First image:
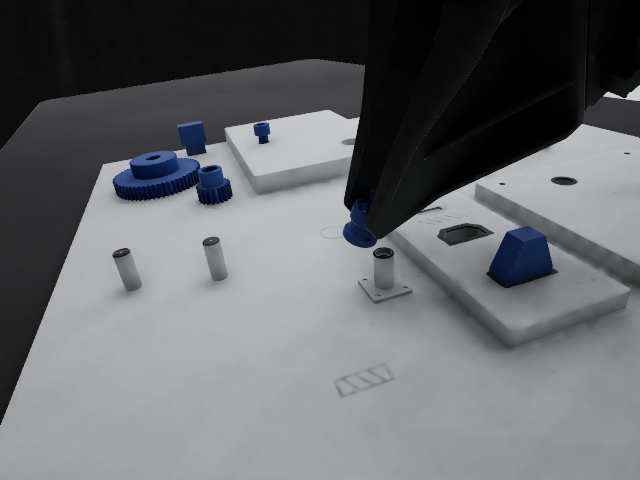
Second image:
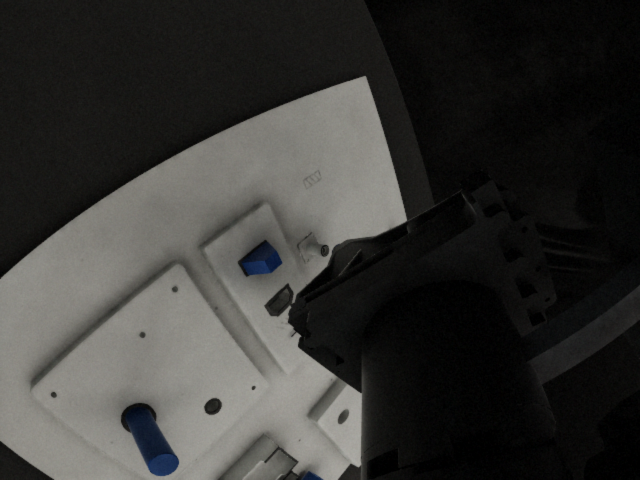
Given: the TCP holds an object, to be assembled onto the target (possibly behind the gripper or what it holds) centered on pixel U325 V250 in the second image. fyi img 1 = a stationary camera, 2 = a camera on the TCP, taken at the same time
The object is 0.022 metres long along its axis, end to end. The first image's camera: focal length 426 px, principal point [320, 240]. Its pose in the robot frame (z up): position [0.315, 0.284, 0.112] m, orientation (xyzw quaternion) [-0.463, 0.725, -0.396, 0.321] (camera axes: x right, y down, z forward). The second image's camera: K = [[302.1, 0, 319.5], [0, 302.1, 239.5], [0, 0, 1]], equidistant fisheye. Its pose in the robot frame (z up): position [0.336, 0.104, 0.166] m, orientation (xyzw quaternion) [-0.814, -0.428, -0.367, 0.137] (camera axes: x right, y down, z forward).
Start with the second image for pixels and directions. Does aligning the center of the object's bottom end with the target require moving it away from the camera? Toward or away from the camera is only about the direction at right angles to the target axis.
no
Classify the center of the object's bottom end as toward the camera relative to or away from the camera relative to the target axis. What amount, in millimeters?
away, 10 mm
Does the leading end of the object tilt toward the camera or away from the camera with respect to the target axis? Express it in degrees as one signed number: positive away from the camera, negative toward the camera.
21
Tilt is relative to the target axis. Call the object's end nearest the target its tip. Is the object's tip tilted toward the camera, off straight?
No.
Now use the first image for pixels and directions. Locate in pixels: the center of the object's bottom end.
[359, 237]
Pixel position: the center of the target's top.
[383, 252]
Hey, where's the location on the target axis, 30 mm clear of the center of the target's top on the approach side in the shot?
[381, 181]
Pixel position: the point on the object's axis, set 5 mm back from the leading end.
[363, 227]
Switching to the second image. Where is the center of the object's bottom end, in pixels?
[340, 253]
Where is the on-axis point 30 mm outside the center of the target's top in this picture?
[359, 256]
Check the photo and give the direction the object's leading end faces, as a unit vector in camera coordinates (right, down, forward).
[-0.43, -0.06, 0.90]
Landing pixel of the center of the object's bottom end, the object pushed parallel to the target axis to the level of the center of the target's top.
[334, 252]
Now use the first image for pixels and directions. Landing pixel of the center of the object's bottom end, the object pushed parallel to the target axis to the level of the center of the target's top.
[360, 249]
